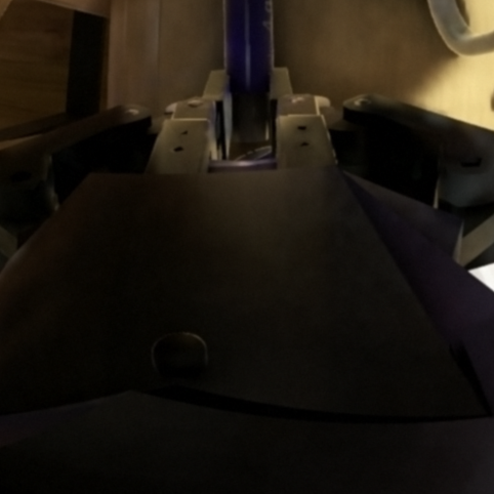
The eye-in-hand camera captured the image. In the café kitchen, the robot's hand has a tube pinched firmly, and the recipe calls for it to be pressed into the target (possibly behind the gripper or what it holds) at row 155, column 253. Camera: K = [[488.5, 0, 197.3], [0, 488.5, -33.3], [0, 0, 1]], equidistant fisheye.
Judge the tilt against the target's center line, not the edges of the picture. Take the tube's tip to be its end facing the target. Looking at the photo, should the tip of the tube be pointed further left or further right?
It should be pointed further right.
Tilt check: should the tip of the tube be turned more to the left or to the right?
right
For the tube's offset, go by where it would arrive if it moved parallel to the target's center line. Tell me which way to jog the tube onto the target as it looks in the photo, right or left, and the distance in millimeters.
Left, 1.2 millimeters
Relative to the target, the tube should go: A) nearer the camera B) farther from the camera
B
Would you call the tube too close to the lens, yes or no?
Yes
